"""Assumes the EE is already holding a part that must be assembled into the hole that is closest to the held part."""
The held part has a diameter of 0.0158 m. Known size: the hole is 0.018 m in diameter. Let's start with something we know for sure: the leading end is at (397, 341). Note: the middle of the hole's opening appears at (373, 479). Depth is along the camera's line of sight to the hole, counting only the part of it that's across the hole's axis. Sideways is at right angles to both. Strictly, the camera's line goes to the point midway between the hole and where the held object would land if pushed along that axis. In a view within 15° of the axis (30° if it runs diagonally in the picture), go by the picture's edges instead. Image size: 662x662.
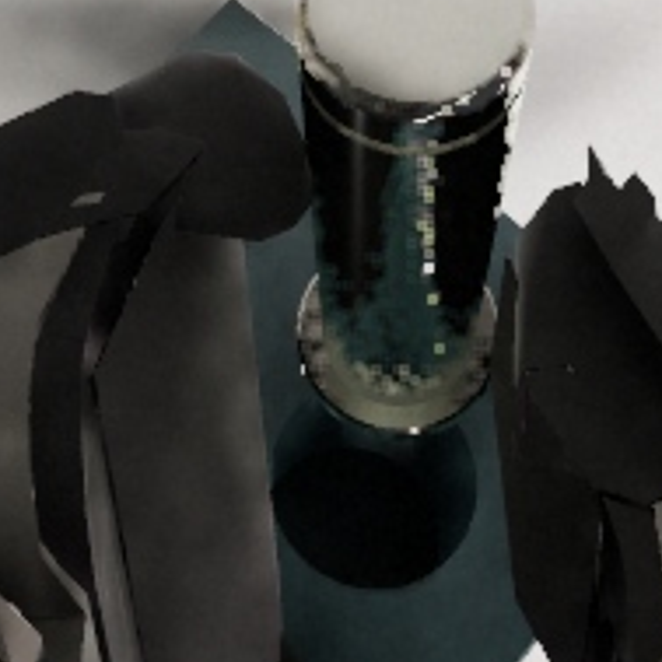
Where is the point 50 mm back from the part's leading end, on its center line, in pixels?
(412, 75)

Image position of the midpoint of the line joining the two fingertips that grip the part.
(394, 266)

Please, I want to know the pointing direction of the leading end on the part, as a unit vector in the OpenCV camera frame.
[0.03, 0.47, 0.88]

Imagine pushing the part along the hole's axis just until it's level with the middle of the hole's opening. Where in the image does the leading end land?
(375, 400)

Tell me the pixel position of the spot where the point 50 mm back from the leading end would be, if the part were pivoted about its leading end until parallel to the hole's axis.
(503, 56)

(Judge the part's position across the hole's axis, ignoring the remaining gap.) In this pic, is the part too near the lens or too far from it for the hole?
Too far

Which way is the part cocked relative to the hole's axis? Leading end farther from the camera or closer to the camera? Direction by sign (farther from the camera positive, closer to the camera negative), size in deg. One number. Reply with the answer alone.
3

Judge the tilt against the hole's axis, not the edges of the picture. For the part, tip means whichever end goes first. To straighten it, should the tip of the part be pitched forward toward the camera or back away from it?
The tip should be pitched forward toward the camera.
